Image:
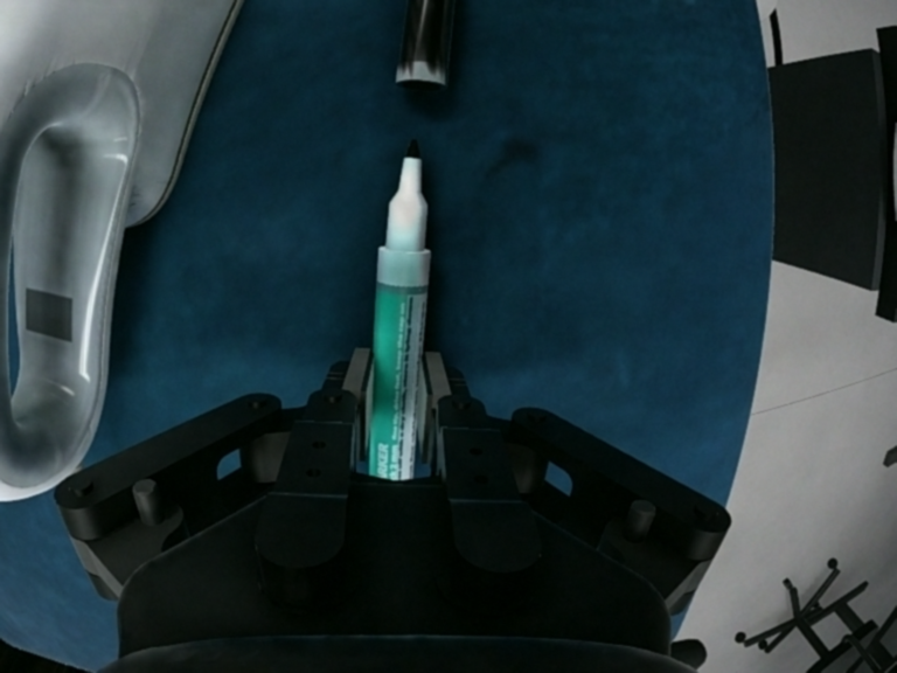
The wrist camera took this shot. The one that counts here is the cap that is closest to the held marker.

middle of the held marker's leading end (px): (414, 139)
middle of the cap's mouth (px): (421, 86)
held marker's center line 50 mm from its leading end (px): (401, 299)
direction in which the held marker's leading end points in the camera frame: [0.09, -0.95, -0.29]
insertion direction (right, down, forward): [0.10, -0.95, -0.30]
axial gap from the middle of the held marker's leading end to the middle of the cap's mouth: 18 mm
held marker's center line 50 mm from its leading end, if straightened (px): (401, 299)
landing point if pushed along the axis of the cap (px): (420, 84)

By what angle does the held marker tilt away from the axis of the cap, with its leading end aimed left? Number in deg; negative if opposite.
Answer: 0

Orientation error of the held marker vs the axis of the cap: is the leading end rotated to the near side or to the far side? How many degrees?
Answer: far side, 1°

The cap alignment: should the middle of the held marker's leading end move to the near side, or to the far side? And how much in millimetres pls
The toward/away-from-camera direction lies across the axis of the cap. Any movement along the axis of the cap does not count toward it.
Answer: far side, 2 mm
